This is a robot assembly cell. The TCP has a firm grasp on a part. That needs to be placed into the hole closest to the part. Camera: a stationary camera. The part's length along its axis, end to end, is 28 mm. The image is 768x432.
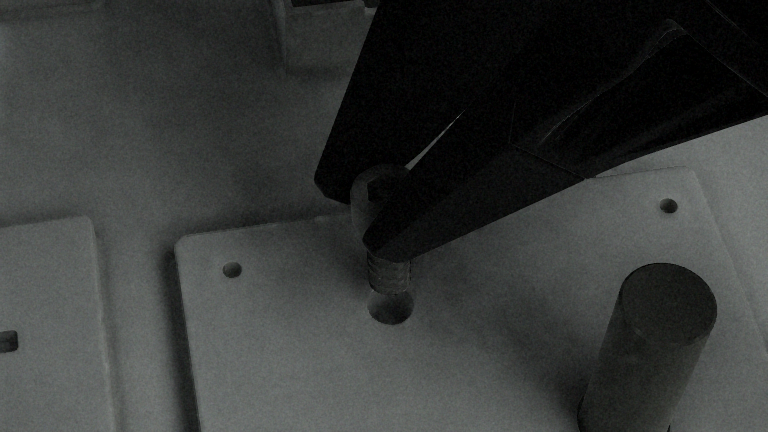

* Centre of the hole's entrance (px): (390, 304)
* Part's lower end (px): (389, 279)
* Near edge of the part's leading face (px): (388, 297)
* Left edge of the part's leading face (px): (368, 278)
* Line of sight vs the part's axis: 34°
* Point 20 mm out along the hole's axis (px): (395, 247)
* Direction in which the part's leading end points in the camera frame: [0.02, 0.59, 0.81]
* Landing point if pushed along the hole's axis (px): (388, 296)
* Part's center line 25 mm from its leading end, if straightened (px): (395, 204)
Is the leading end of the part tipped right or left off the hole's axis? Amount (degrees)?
Right, 4°
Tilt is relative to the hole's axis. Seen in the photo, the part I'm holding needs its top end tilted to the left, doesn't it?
No
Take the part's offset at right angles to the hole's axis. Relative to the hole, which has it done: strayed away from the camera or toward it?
away
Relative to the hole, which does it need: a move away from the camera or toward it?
toward
